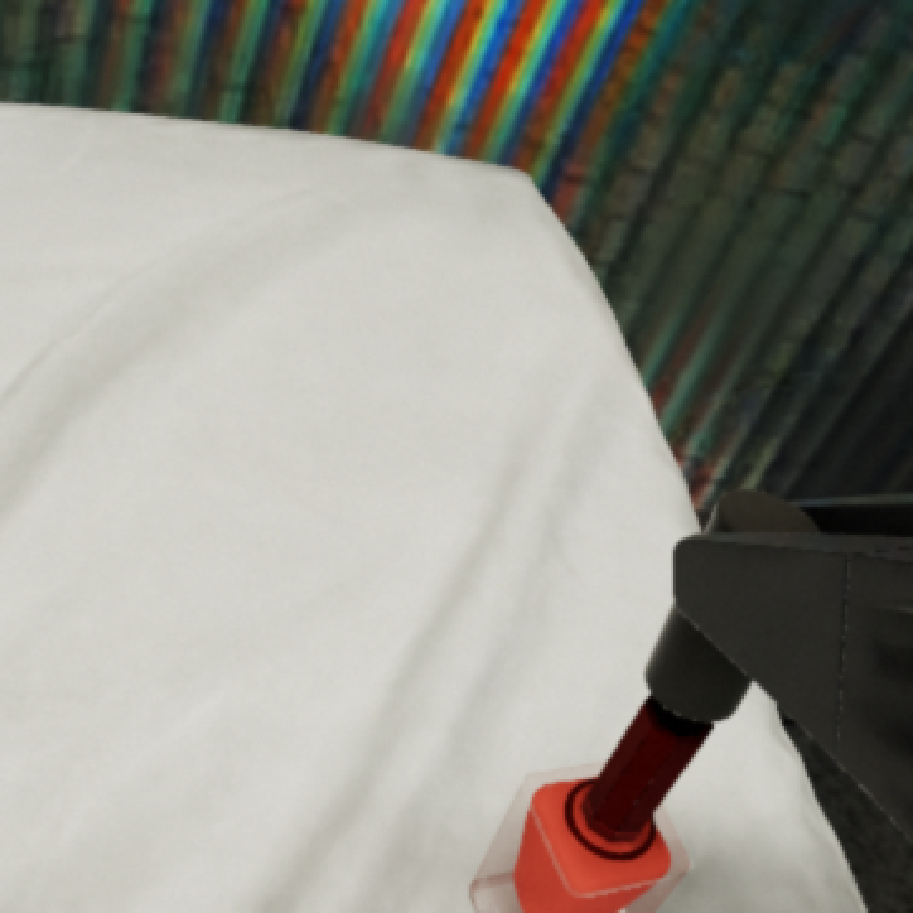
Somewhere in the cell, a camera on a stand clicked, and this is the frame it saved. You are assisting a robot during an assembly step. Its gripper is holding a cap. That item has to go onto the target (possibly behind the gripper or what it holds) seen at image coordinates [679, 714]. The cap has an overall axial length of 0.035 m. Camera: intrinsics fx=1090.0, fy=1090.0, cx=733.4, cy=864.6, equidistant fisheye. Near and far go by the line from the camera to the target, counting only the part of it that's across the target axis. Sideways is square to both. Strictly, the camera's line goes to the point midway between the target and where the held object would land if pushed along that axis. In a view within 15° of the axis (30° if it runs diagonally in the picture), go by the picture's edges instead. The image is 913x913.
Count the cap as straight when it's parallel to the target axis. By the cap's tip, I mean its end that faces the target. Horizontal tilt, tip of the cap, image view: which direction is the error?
Right
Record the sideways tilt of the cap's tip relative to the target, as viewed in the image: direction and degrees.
Right, 6°
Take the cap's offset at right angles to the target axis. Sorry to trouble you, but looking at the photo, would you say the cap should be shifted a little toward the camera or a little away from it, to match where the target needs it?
toward
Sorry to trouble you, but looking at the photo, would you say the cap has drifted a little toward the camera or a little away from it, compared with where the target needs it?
away
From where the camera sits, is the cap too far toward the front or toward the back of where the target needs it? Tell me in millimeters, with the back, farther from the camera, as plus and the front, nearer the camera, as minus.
+3.4 mm
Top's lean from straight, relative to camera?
3° away from the camera.
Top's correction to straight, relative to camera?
3° toward the camera.
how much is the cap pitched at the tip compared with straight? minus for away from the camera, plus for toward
+3°
